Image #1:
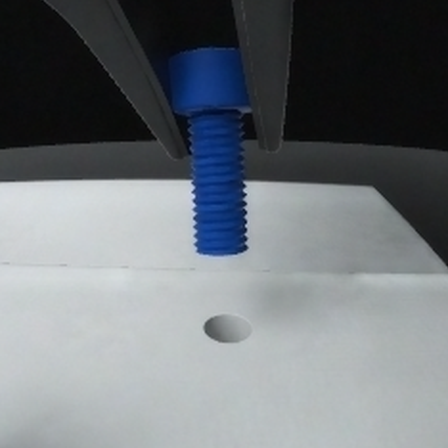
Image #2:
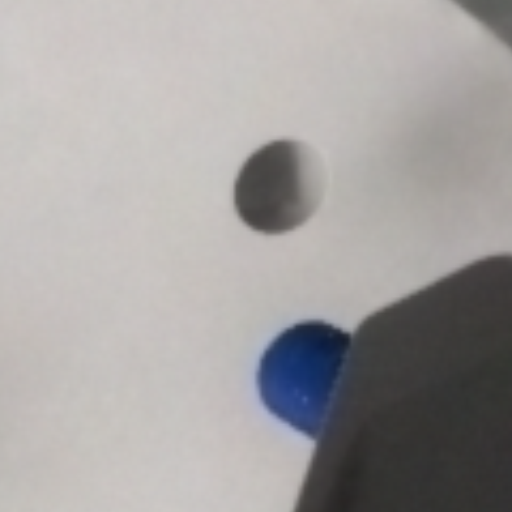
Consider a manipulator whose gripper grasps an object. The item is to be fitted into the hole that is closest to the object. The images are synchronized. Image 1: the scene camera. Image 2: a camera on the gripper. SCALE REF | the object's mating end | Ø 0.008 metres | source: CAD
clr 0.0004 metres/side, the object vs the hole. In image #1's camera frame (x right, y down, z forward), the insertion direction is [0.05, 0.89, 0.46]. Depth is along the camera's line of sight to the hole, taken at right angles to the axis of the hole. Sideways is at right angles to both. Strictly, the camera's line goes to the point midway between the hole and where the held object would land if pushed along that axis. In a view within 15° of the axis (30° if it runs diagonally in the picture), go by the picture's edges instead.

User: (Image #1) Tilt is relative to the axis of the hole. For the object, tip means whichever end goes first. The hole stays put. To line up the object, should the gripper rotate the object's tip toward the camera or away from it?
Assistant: Rotate the tip 14.4° away from the camera.
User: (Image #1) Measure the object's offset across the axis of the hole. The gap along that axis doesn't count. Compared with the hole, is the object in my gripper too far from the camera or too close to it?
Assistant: It's too close to the camera.
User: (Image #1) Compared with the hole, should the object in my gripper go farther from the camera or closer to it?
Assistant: It should go farther from the camera.
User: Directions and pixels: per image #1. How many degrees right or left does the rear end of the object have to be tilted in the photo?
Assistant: 3.7° right.
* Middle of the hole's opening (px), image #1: (228, 327)
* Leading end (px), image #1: (221, 249)
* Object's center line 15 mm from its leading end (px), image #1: (217, 147)
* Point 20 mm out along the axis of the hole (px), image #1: (233, 229)
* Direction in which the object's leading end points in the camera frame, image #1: [0.06, 0.97, 0.22]
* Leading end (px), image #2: (302, 370)
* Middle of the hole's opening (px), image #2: (283, 187)
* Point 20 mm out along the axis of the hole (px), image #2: (383, 289)
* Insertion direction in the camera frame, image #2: [-0.46, -0.47, 0.75]
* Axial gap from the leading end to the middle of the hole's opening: 20.5 mm
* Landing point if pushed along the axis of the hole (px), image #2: (211, 253)
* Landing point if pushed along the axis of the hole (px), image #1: (215, 356)
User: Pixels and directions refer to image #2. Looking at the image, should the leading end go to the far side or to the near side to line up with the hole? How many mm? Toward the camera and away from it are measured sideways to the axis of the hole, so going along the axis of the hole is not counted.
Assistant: 0.3 mm to the near side
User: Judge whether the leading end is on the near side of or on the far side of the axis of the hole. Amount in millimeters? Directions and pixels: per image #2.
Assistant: 0.3 mm to the far side
